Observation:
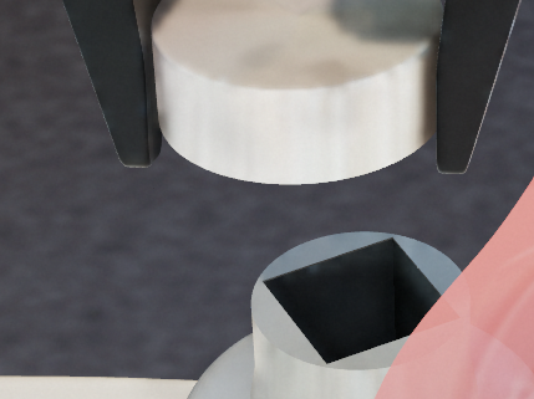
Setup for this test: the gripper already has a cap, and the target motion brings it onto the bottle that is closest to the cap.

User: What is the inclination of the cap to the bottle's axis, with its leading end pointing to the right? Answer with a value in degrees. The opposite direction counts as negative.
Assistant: 0
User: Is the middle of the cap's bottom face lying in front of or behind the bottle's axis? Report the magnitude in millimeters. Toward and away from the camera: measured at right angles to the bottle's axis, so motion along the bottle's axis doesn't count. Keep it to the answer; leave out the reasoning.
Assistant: 5 mm behind
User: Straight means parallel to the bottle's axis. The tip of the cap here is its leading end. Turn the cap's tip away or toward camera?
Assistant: away
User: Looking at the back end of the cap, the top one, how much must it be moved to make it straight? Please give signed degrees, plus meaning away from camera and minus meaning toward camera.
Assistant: -5°
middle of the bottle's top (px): (360, 299)
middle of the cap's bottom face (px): (301, 107)
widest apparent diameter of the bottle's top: 218 px
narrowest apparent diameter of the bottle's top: 136 px
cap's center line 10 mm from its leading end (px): (298, 43)
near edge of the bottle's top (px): (364, 370)
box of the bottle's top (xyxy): [252, 232, 468, 369]
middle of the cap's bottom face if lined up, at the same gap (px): (353, 126)
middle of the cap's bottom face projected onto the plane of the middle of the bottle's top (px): (310, 279)
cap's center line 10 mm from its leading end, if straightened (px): (298, 47)
